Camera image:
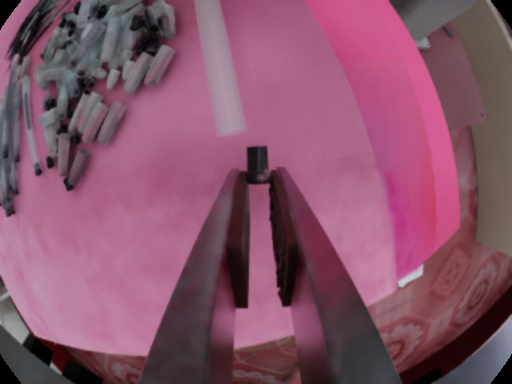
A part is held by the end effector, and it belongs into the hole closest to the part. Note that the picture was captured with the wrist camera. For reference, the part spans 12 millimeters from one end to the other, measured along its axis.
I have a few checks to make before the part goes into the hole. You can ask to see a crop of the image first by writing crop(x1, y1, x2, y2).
crop(200, 110, 300, 210)
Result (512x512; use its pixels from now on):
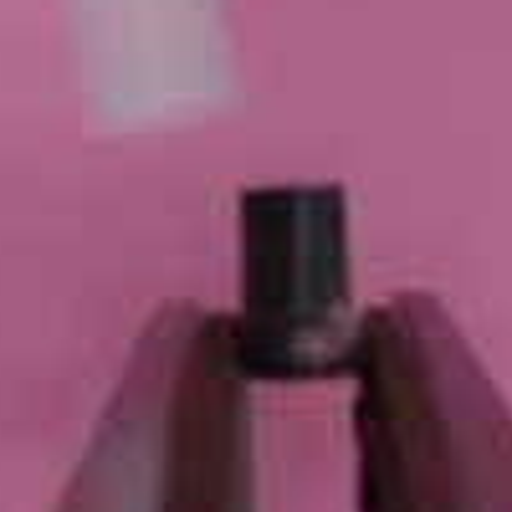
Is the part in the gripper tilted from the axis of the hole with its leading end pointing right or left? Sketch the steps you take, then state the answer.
Leading end at [291, 189]
10 mm back along its center line: [298, 344]
If it were straight, that would be at [322, 341]
The difference has a component of 23.5 px left
At about 15.47 px/mm, that's 23.5 / 15.47 = 1.5 mm
Its tail end leans asin(1.5 / 10) = 9° that way, so its leading end points right
Answer: right
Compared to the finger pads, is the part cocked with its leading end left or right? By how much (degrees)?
1° left
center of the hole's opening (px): [164, 117]
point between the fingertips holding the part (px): [300, 441]
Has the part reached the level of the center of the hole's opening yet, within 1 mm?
no
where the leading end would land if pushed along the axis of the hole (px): [272, 100]
